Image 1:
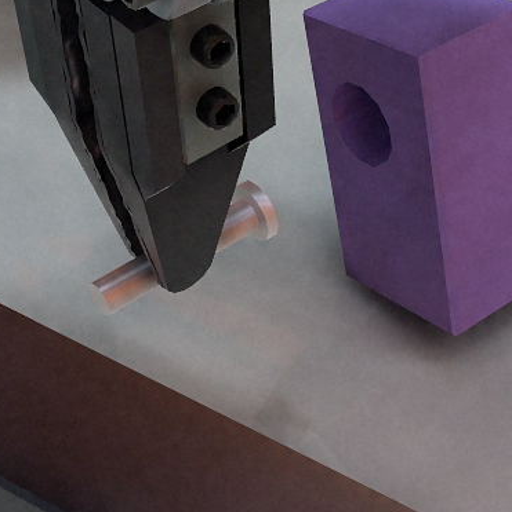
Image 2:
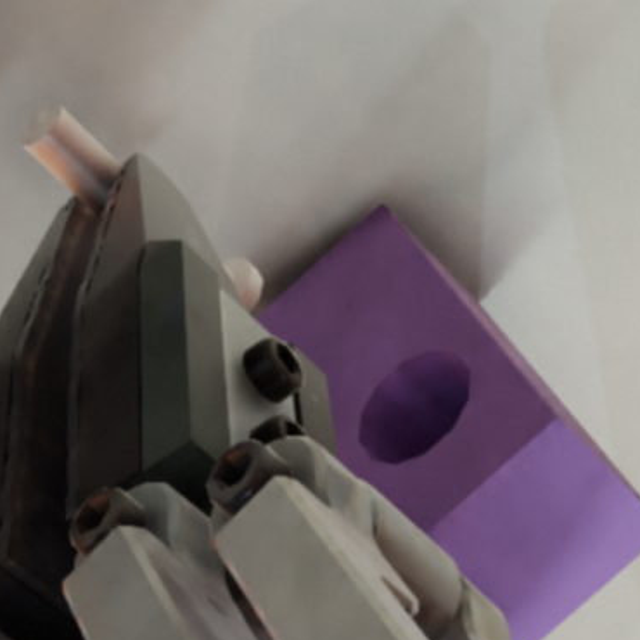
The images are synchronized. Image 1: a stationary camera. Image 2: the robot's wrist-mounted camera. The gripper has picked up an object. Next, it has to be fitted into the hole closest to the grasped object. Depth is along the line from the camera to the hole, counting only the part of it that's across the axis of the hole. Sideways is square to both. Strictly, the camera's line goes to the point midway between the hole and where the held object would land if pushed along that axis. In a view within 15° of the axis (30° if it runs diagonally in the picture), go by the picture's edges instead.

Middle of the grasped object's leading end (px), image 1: [259, 208]
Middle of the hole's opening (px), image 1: [361, 124]
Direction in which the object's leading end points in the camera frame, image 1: [0.75, -0.45, 0.49]
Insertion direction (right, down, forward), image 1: [0.75, -0.41, 0.52]
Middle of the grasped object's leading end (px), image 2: [227, 304]
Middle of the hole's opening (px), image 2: [413, 406]
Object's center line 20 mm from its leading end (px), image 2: [106, 188]
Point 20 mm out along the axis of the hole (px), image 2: [310, 307]
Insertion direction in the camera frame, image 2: [0.62, 0.58, 0.53]
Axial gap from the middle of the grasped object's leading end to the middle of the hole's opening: 26.8 mm
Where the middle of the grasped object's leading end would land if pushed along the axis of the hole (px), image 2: [370, 435]
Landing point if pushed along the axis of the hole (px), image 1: [385, 141]
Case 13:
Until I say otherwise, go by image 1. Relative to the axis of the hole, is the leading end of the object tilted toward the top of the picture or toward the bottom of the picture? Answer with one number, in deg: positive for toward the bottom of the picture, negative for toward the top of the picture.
-2
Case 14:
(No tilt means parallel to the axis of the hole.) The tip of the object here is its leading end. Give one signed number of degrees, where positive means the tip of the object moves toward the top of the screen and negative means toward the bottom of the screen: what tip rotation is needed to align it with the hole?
-2
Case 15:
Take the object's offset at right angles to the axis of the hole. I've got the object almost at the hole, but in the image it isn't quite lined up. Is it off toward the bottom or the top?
bottom
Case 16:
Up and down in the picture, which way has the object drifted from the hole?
Down
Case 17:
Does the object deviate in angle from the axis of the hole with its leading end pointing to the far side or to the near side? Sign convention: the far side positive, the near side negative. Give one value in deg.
-2
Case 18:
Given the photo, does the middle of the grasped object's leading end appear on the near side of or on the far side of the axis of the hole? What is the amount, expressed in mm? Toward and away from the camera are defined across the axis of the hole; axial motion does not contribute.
4.5 mm to the near side
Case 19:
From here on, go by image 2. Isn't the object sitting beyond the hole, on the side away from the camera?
Yes
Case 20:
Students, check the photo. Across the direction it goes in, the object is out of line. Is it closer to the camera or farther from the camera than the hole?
Farther
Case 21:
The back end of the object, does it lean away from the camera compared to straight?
Yes
